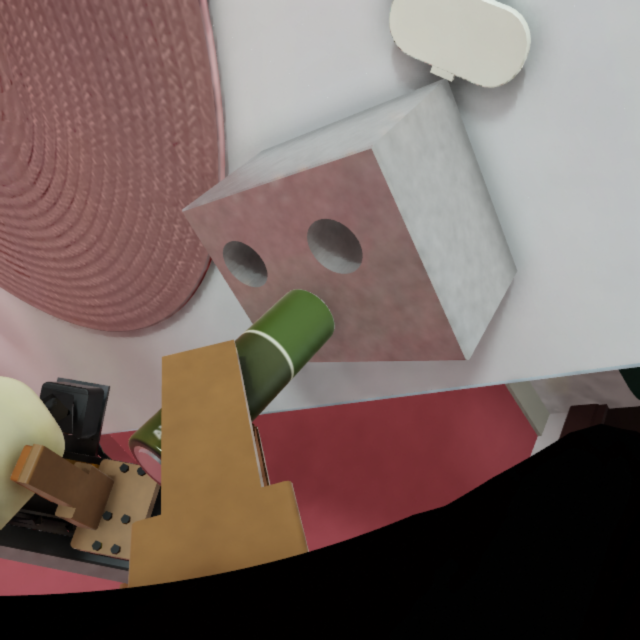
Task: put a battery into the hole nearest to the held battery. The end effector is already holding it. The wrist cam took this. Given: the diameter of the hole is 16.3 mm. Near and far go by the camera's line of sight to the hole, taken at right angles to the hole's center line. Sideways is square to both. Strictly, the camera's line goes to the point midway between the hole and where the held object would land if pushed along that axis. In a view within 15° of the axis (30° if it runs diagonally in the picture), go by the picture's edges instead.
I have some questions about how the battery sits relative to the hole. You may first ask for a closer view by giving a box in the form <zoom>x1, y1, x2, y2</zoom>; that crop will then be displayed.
<zoom>230, 170, 490, 430</zoom>
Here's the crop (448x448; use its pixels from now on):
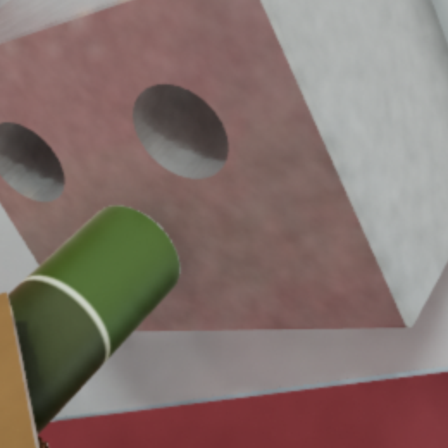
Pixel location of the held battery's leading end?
(143, 241)
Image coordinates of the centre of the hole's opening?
(179, 132)
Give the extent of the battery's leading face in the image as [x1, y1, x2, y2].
[103, 200, 185, 281]
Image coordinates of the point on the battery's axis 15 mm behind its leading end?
(76, 309)
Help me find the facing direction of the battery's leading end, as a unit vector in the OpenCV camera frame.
[0.55, -0.57, 0.61]
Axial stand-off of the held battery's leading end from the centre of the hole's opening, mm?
21 mm
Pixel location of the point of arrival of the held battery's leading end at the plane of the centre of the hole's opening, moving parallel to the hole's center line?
(217, 157)
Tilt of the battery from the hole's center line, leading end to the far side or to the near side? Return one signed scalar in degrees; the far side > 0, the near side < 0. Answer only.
0
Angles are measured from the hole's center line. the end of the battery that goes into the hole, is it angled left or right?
right
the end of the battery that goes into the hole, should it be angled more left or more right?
left
